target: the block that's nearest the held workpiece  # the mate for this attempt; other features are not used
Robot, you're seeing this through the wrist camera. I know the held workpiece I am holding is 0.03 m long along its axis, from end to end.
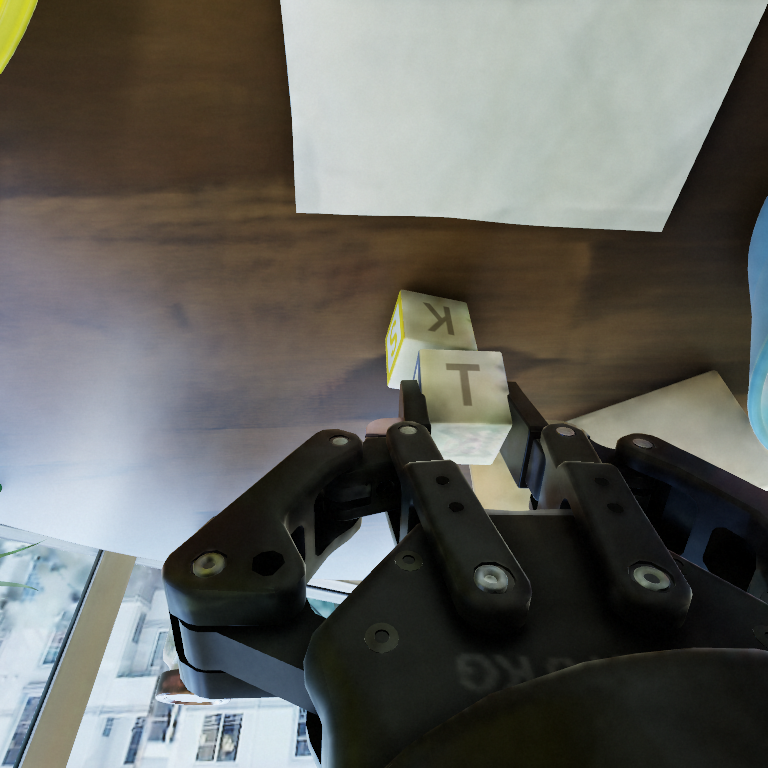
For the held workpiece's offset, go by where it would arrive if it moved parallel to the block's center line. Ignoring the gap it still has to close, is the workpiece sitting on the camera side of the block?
Yes
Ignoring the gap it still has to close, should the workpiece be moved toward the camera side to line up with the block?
No
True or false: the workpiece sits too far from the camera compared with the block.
False
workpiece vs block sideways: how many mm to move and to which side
8.0 mm, left
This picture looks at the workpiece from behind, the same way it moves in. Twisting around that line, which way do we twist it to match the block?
Clockwise.
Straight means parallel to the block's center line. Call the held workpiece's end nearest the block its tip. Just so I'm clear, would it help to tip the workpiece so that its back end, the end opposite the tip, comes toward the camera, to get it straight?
Yes
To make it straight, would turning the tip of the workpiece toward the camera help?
No
